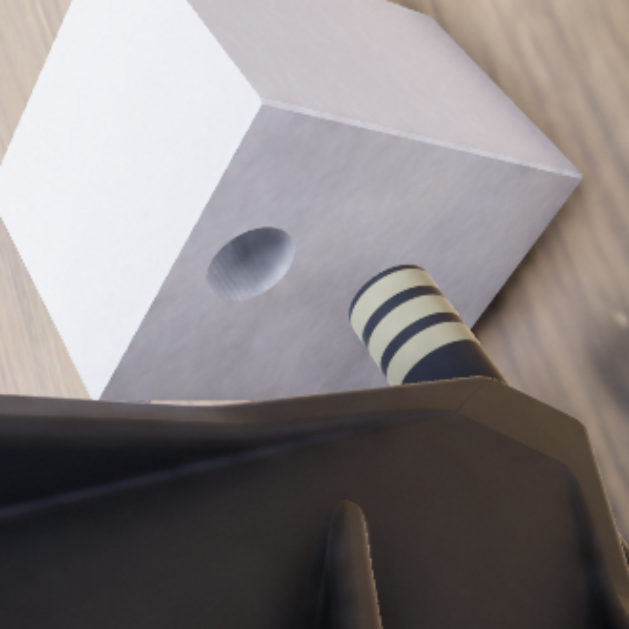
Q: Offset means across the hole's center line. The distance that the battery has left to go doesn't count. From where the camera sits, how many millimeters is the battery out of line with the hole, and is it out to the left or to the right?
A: 10.6 mm, to the right

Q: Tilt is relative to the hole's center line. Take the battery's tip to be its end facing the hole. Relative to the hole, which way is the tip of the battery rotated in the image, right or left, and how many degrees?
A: Right, 2 degrees

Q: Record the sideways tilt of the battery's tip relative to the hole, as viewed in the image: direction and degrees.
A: Right, 2°

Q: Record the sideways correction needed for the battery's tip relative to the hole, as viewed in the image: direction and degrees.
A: Left, 2°
